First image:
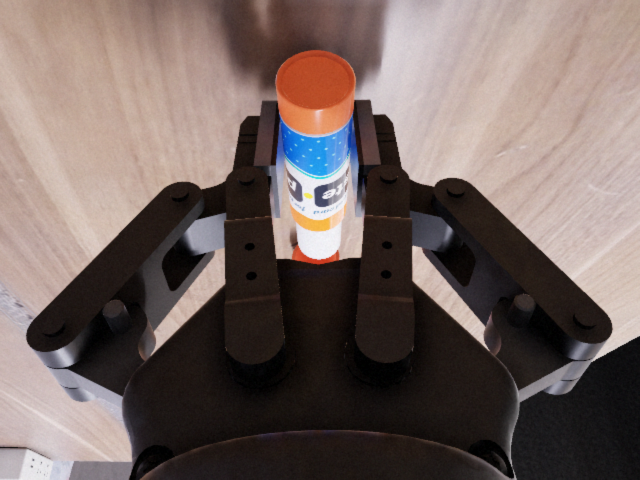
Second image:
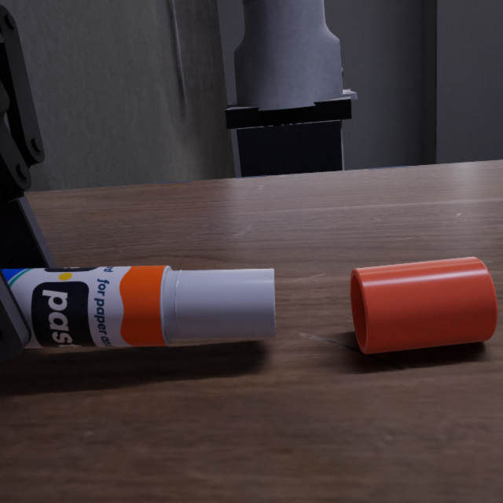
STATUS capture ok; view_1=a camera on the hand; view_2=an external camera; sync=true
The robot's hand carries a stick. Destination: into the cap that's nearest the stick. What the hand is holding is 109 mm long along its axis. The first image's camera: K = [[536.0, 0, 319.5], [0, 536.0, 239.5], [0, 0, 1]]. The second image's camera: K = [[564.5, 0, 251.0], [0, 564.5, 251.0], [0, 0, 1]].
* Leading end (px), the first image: (319, 239)
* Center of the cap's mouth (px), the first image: (315, 256)
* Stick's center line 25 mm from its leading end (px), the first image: (318, 214)
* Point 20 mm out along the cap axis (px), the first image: (312, 237)
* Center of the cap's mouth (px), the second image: (358, 311)
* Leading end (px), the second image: (274, 303)
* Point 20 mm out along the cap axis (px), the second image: (290, 318)
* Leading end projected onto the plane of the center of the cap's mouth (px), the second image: (355, 294)
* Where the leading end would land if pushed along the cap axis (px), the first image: (322, 263)
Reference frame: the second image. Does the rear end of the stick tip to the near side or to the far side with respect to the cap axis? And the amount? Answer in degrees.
Far side, 1°
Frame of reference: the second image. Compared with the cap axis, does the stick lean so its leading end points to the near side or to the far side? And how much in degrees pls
Near side, 1°
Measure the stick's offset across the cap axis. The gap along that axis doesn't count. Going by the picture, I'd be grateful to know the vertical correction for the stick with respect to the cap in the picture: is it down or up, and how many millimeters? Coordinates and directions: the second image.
Down, 5 mm
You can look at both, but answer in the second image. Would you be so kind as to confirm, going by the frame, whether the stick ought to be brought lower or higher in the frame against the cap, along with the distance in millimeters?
Lower, 5 mm
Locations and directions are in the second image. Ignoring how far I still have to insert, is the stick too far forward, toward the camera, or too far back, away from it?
It's too far back.
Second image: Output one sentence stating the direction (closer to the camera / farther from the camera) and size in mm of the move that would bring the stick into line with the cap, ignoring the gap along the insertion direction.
Move it 2 mm closer to the camera.
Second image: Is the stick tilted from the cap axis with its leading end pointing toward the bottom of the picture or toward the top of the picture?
Down
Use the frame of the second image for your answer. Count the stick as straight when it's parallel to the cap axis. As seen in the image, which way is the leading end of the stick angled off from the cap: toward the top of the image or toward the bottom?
bottom
